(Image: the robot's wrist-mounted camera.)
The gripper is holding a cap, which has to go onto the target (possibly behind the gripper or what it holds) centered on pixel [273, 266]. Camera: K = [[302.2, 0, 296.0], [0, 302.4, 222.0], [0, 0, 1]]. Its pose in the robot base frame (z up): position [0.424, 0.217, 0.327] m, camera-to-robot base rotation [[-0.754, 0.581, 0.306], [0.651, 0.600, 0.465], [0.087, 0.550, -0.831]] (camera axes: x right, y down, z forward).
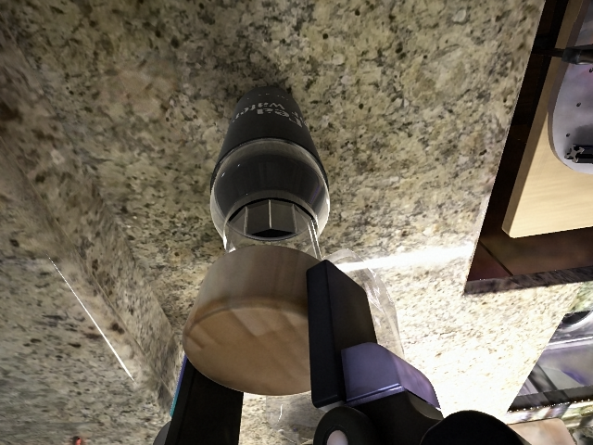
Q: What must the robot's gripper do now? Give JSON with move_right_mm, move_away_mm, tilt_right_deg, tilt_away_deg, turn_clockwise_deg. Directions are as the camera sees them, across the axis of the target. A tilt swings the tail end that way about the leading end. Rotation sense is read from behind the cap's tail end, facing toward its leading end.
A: {"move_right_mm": 0.3, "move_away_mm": 6.2, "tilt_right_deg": 8, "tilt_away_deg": -2, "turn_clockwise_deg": 0}
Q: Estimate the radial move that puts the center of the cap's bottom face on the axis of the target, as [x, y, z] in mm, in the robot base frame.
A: [3.9, 4.8, 0.0]
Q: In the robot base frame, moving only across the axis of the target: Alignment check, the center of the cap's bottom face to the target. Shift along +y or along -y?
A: +y
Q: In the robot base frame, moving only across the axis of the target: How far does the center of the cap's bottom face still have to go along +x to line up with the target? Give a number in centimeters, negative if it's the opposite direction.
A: 0.39
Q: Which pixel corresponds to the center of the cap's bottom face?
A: (273,297)
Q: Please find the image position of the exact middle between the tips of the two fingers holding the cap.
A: (274,307)
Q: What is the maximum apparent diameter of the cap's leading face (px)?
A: 140
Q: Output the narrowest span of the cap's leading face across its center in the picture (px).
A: 93
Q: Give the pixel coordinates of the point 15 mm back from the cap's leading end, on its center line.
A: (267,334)
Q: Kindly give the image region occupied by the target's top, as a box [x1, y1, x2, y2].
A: [222, 225, 322, 300]
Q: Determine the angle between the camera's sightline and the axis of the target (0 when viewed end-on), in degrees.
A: 42
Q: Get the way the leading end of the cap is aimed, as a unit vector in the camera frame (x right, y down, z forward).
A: [0.06, -0.58, 0.81]
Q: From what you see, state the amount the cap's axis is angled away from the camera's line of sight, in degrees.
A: 50
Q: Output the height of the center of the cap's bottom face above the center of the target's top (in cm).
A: 2.31
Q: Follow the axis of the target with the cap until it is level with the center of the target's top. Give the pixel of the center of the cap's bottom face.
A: (271,255)
